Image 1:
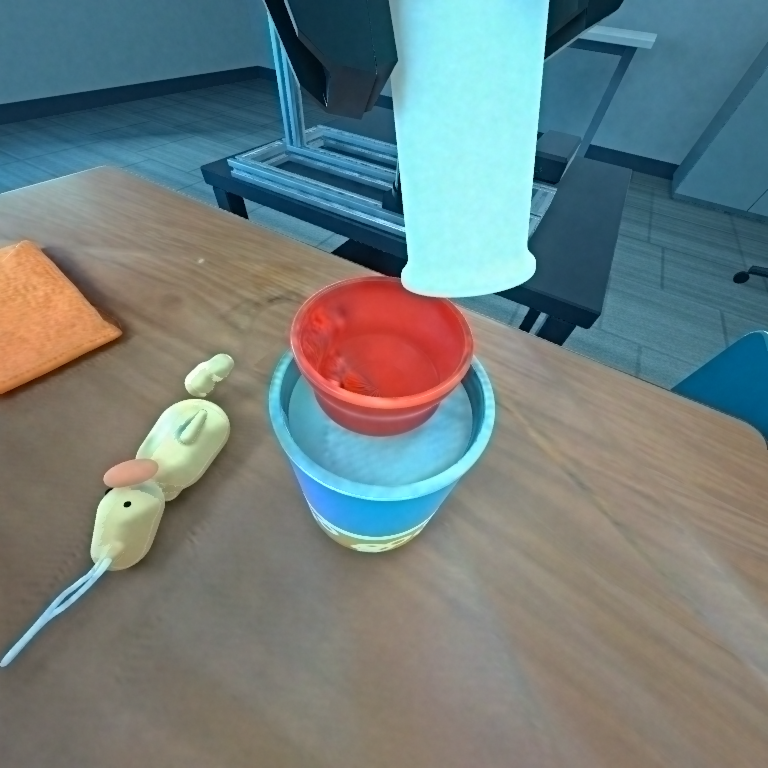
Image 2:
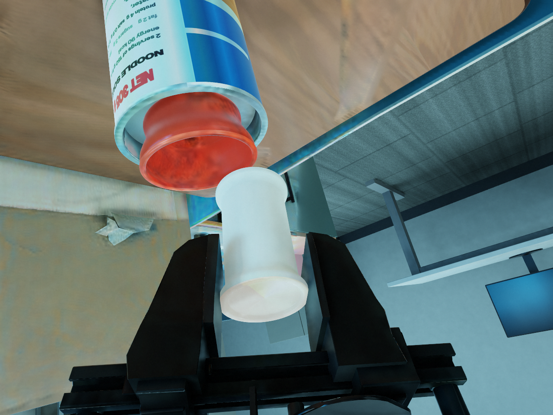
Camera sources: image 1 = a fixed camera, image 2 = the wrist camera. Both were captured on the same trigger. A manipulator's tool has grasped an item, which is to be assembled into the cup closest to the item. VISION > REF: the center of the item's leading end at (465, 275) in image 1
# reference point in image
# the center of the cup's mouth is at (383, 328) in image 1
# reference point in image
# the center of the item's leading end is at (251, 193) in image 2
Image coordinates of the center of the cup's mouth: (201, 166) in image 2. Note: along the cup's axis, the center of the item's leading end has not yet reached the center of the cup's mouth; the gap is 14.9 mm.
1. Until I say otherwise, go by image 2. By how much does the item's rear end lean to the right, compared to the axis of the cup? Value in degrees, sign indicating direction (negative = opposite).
-6
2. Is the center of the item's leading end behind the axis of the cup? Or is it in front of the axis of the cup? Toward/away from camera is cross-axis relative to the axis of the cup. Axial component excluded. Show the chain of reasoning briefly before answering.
Image 2: leading end at (251, 193), cup at (201, 166)
Image 1: leading end at (465, 275), cup at (383, 328)
Let g be the gap along the axis, d the offset away from image 2's camera, and s the offset to the right in image 2
s ≈ 17.7 mm
In image 2 it looks 14.0 mm out along the axis: 0.88 g + 0.47 d - 0.03 s = 14.0
In image 1 it looks 13.8 mm out along the axis: 0.73 g - 0.62 d + 0.27 s = 13.8
Solving: g = 14.9 mm, d = 3.0 mm
So: behind
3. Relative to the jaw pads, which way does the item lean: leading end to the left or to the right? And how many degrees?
3° left
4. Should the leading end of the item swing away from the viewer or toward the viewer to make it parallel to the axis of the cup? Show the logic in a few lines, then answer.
If it were straight, the item would be seen about 67° from end-on
It's seen about 45° from end-on
Its rear end leans 67 - 45 = 22° toward the viewer, so its leading end points away from the viewer
So: toward
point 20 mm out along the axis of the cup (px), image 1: (390, 257)
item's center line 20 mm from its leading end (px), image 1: (464, 171)
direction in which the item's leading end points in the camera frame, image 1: [0.15, 0.82, 0.56]
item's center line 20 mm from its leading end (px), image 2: (256, 231)
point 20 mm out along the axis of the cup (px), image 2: (209, 210)
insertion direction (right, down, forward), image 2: [-0.23, -0.91, 0.33]
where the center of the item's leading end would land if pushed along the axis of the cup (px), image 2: (244, 161)
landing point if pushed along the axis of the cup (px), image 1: (449, 324)
